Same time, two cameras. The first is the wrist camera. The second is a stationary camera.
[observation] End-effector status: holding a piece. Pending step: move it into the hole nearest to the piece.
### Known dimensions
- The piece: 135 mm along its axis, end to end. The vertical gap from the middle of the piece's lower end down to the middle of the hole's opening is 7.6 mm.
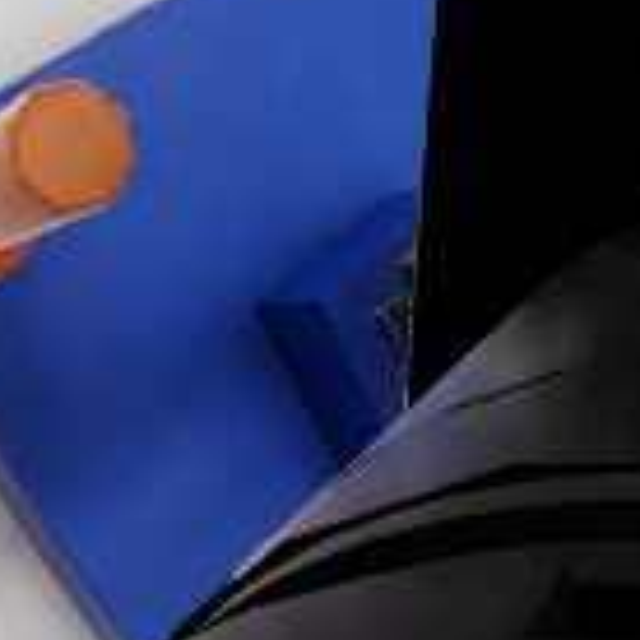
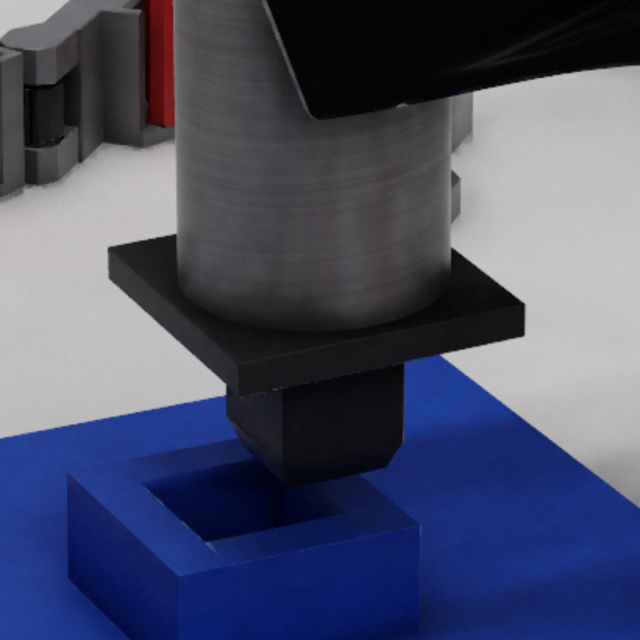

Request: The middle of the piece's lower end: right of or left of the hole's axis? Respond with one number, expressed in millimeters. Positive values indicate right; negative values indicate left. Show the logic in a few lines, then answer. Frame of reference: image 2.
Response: Leading end at (314, 458), hole at (242, 497)
Gap along the axis ≈ 7.6 mm
Pushed straight in, it lands at (314, 504)
Its miss has a component of 72.2 px right
Scale that way ≈ 6.67 px/mm
Offset = 72.2 / 6.67 = 10.8 mm
So: 10.8
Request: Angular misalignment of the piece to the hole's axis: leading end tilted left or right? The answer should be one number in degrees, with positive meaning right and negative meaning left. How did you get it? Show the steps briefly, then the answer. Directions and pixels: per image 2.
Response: Leading end at (314, 458)
50 mm back along its center line: (313, 148)
If it were straight, that would be at (318, 144)
The difference has a component of 4.8 px left
At about 6.89 px/mm, that's 4.8 / 6.89 = 0.7 mm
Its tail end leans asin(0.7 / 50) = 1° that way, so its leading end points right
So: 1
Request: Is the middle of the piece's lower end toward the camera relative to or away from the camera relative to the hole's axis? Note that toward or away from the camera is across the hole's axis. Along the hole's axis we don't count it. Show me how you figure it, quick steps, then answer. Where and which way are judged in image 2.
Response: Image 2: leading end at (314, 458), hole at (242, 497)
Image 1: leading end at (426, 327), hole at (439, 335)
Let g be the gap along the axis, d the offset away from image 2's camera, and s the offset to the right in image 2
s ≈ 10.8 mm
In image 2 it looks 5.9 mm out along the axis: 0.91 g + 0.42 d = 5.9
In image 1 it looks -1.3 mm across the axis (down is positive): 1.0 d + 0.09 s = -1.3
Solving: g = 7.5 mm, d = -2.3 mm
So: toward
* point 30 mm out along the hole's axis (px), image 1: (574, 329)
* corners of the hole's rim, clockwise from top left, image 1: (374, 317), (449, 247), (497, 351), (429, 425)
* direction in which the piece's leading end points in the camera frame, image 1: [-0.79, 0.04, 0.61]
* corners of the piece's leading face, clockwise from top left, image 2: (238, 446), (340, 424), (392, 469), (288, 492)
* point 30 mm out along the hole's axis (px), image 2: (243, 313)
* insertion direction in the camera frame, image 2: [-0.02, 0.93, 0.38]
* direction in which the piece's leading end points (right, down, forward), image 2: [-0.01, 0.92, 0.40]
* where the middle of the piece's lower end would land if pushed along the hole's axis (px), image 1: (394, 329)
